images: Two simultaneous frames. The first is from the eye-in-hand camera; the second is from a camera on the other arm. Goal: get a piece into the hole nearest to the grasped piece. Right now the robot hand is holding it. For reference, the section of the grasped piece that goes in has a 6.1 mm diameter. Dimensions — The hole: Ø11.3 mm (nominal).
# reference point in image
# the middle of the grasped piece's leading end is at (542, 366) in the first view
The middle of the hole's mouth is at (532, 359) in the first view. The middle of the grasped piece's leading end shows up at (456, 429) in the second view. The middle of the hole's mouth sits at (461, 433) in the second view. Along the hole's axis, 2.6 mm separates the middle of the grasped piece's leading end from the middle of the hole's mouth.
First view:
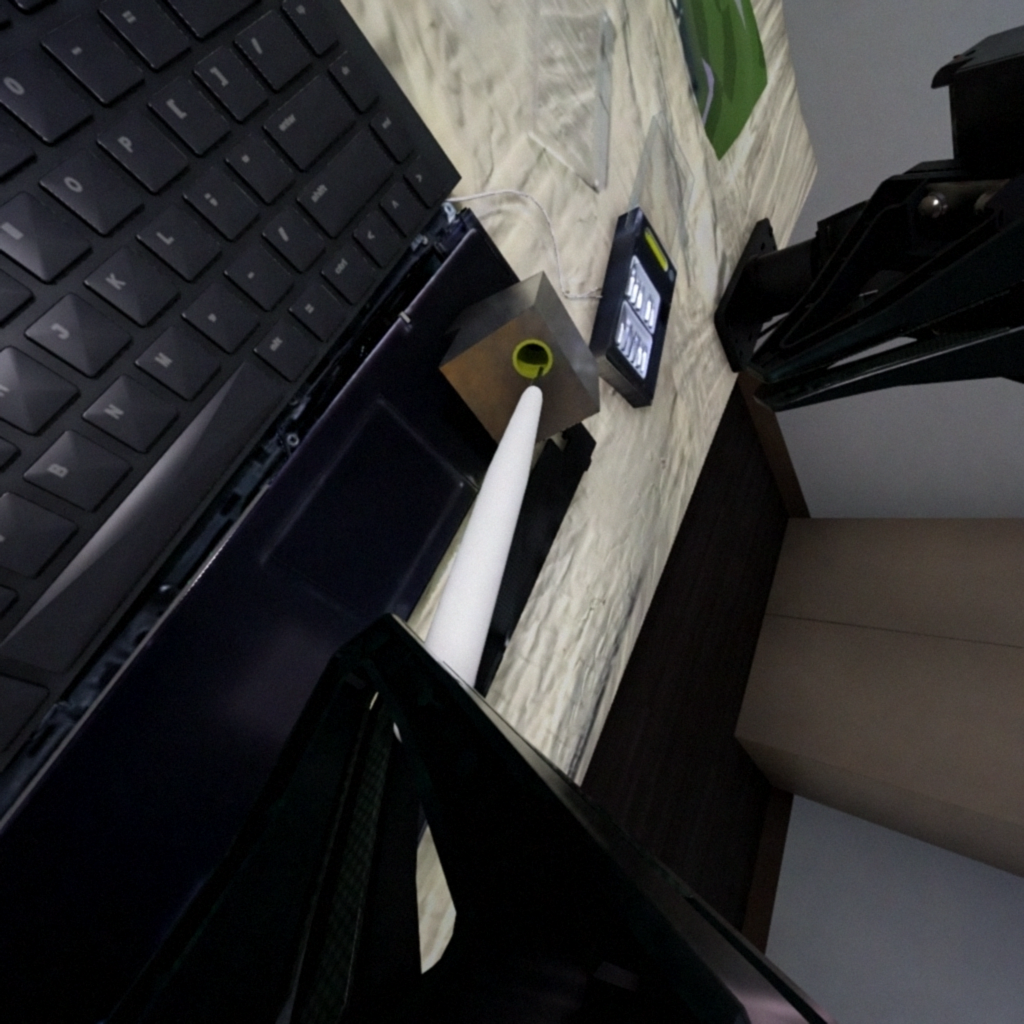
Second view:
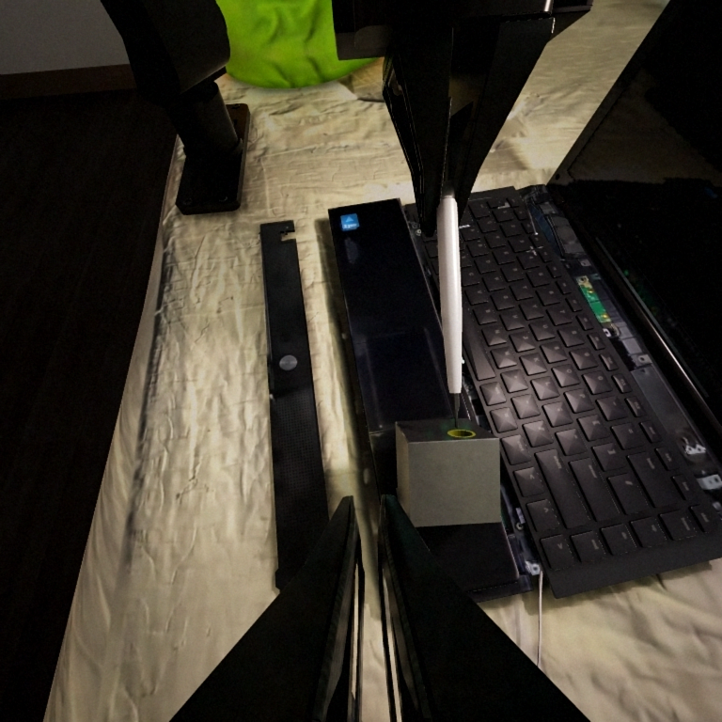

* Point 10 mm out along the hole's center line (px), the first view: (529, 371)
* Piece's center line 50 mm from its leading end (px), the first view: (515, 449)
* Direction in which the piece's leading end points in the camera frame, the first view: [0.19, -0.66, 0.72]
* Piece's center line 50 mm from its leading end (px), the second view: (452, 333)
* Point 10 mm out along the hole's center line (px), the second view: (460, 414)
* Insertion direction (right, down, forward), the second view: [0.04, 1.00, 0.05]
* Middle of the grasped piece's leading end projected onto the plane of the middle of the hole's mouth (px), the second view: (456, 435)
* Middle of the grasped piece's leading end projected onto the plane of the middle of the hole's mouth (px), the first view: (542, 363)
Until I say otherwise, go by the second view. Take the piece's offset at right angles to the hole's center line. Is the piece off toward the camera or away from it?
toward
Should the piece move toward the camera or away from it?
away
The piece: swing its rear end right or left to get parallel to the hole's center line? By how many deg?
Right, 1°
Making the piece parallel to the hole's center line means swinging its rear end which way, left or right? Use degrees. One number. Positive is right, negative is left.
1
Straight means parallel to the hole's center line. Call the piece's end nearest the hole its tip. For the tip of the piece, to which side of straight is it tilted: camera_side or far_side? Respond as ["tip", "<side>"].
["tip", "camera_side"]
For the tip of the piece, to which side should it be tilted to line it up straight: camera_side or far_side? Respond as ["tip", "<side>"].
["tip", "far_side"]
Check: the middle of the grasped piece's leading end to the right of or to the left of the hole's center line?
Left
